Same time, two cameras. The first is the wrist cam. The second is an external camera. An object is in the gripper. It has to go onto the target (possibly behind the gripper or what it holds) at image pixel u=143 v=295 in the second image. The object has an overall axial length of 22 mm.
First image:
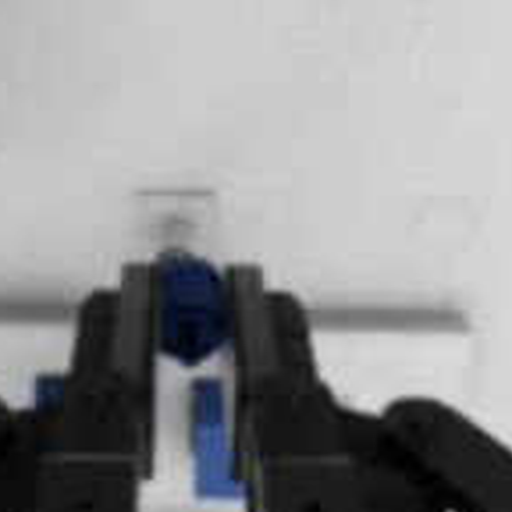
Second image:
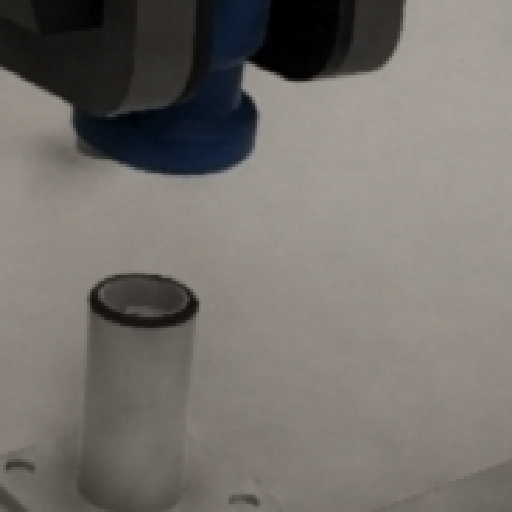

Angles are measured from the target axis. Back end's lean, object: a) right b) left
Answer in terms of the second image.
a
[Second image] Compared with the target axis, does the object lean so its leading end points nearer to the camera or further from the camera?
further
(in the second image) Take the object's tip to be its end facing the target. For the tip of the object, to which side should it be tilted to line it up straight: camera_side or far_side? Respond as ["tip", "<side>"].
["tip", "camera_side"]
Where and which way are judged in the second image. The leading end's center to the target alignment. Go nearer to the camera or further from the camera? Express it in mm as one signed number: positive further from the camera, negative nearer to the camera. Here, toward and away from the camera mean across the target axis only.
-4
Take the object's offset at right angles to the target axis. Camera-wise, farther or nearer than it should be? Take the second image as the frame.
Farther
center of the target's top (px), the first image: (174,268)
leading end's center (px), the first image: (188,285)
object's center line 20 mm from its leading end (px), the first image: (188,353)
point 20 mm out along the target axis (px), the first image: (172,322)
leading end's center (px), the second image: (162,136)
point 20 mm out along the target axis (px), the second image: (161,41)
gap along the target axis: 11 mm
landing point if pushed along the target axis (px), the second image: (152,274)
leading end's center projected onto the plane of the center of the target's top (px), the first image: (189,256)
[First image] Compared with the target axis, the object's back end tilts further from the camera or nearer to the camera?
further
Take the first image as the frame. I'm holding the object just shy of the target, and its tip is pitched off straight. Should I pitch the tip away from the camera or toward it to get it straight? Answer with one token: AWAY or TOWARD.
AWAY
